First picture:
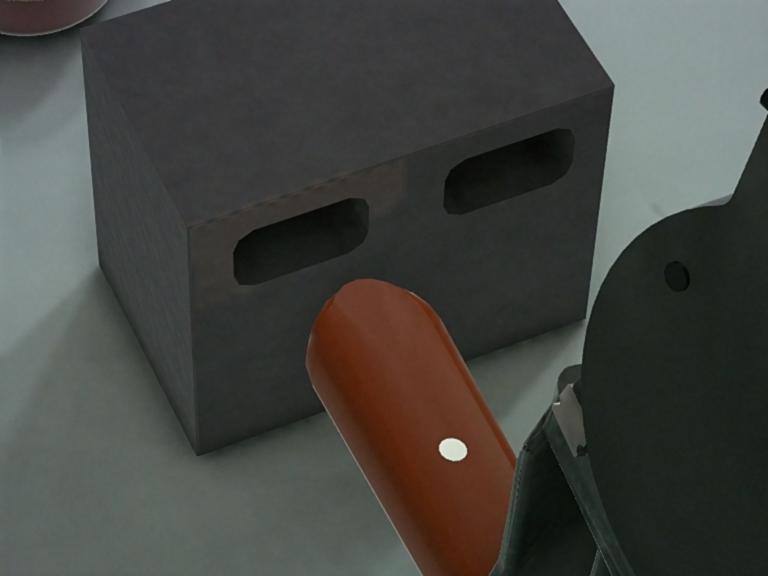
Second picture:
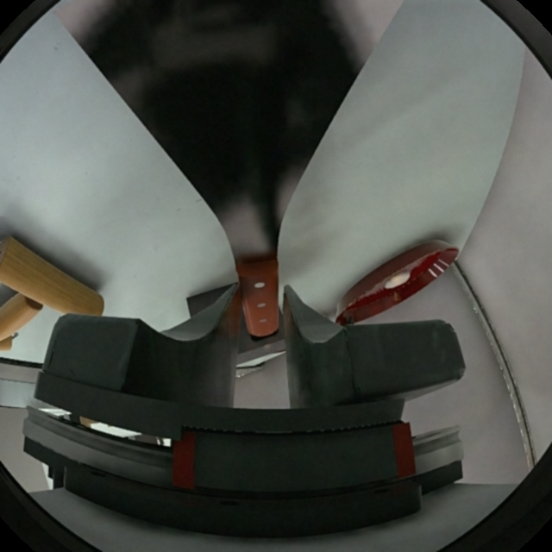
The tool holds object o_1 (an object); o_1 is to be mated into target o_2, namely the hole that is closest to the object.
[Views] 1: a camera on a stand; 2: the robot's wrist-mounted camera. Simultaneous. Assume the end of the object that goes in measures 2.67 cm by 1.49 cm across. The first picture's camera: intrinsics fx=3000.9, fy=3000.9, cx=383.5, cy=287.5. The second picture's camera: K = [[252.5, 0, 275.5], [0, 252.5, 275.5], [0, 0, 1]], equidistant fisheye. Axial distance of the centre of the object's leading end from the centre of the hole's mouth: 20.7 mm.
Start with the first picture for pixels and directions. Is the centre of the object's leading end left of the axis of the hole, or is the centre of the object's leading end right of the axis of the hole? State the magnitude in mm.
2.2 mm right
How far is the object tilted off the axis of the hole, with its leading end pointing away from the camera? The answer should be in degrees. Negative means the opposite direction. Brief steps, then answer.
Leading end at [350, 305]
50 mm back along its center line: [462, 505]
If it were straight, that would be at [462, 502]
The difference has a component of 1.4 px farther from the camera
At about 2.71 px/mm, that's 1.4 / 2.71 = 0.5 mm
Its tail end leans asin(0.5 / 50) = 1° that way, so its leading end points closer to the camera
Answer: -1
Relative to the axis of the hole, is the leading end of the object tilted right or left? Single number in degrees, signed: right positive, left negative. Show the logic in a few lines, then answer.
Leading end at [350, 305]
50 mm back along its center line: [462, 505]
If it were straight, that would be at [462, 502]
The difference has a component of 1.8 px left
At about 5.49 px/mm, that's 1.8 / 5.49 = 0.3 mm
Its tail end leans asin(0.3 / 50) = 0° that way
Answer: 0
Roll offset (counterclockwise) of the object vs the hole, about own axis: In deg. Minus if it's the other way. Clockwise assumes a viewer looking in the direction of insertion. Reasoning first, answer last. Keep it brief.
Across its leading end, its midline runs from [321, 311] to [378, 298]
Matched to the hole, that would run from [321, 315] to [378, 295]
So it's rolled about 9° clockwise
Answer: -9
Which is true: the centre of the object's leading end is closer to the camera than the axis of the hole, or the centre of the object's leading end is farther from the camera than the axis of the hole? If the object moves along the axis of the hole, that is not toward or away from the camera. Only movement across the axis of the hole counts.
Closer
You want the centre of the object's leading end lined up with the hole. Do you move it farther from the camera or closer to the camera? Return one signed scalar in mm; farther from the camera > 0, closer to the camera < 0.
2.9
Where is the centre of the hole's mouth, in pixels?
[301, 241]
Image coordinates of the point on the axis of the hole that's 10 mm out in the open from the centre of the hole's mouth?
[322, 278]
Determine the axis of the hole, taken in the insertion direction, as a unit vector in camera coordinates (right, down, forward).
[-0.42, -0.72, 0.56]
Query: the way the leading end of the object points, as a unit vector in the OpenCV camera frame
[-0.41, -0.73, 0.55]
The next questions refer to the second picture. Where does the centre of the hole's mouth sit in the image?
[263, 330]
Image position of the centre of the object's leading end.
[262, 327]
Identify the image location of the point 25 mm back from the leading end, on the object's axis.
[262, 319]
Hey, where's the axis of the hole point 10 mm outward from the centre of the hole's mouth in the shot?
[263, 327]
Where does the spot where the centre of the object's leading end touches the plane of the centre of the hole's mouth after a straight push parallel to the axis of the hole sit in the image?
[263, 333]
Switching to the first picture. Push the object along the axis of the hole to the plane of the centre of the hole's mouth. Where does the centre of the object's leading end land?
[306, 228]
